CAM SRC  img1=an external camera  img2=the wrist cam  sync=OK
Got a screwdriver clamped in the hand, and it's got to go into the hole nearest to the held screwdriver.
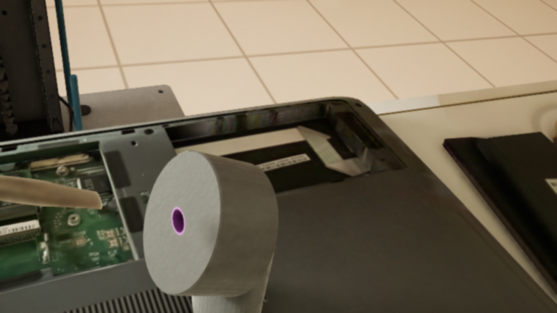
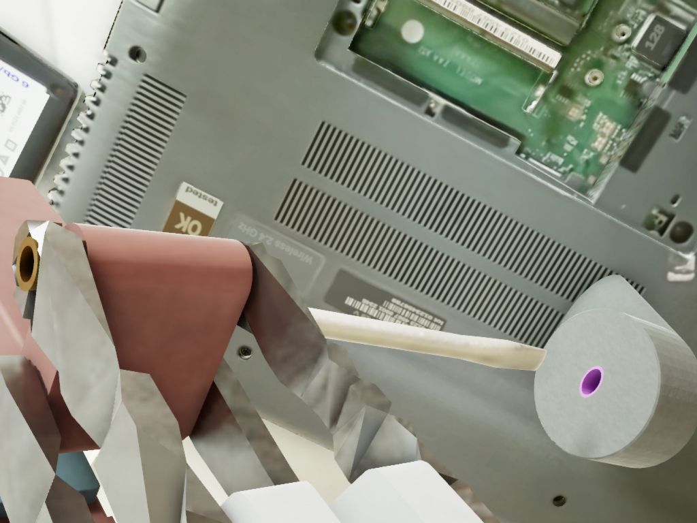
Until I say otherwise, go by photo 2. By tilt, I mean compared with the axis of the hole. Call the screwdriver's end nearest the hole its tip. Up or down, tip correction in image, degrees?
Down 5°
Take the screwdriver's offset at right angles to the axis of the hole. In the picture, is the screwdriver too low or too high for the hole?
It's too high in the picture.
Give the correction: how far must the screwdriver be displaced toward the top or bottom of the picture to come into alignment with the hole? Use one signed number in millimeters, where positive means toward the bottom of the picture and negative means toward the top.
+2.2 mm
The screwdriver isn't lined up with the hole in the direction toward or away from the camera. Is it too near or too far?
Too near
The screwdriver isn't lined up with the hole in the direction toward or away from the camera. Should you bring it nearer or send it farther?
Farther
